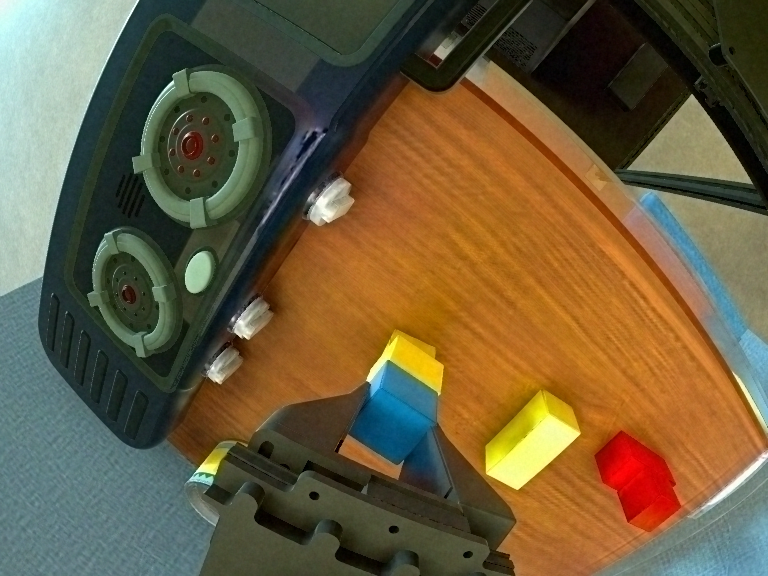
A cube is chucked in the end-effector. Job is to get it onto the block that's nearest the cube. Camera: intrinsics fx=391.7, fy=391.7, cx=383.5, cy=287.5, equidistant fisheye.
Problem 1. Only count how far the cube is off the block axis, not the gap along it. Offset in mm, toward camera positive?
1.7 mm

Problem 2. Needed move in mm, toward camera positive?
-1.7 mm

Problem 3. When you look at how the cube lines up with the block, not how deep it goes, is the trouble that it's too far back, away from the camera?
No

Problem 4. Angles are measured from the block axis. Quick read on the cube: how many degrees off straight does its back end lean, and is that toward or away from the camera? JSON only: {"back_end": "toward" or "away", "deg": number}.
{"back_end": "toward", "deg": 6}

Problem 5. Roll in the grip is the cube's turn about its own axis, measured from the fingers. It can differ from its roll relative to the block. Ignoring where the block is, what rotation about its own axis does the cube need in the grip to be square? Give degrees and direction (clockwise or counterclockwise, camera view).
10° counterclockwise

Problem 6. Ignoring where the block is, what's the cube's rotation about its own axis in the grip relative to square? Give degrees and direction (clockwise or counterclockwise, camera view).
10° clockwise

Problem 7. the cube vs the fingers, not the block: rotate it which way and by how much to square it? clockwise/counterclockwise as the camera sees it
counterclockwise, 10°

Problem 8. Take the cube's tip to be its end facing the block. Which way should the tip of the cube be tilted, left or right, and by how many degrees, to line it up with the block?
Right, 2 degrees

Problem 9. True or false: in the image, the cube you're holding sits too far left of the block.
True

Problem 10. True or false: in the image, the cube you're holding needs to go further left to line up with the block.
False

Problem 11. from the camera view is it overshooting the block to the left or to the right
to the left
